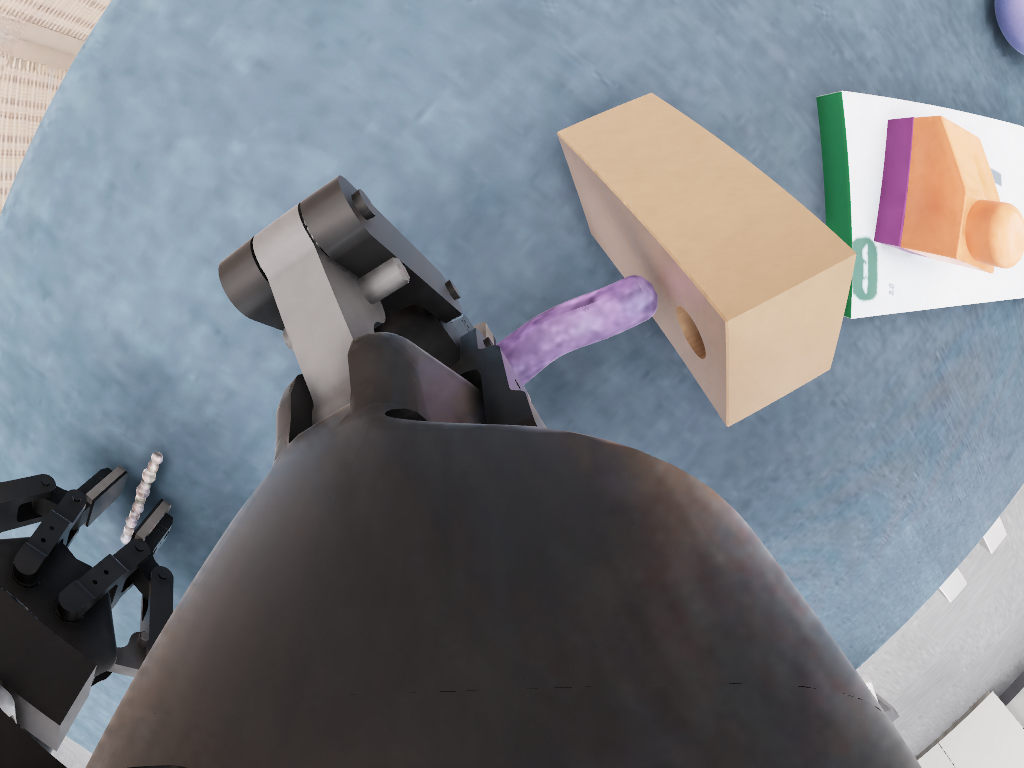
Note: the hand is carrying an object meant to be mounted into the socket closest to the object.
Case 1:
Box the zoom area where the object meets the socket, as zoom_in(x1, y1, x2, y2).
zoom_in(520, 200, 760, 440)
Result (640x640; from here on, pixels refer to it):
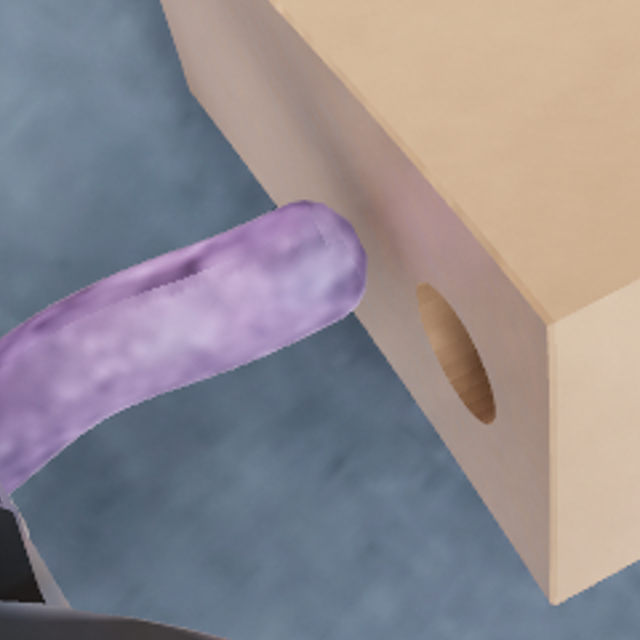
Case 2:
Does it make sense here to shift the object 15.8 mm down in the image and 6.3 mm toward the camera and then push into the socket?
Not yet. Swing the object's back end 3 degrees down in the image and 11 degrees toward the camera, pivoting on its leading end. Then make that move, and push it straight in.
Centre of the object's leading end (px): [361, 243]
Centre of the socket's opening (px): [455, 353]
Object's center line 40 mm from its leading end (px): [50, 379]
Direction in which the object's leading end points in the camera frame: [0.88, -0.38, -0.28]
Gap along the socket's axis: 2.5 mm
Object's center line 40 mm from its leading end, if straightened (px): [50, 397]
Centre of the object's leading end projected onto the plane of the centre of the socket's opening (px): [380, 234]
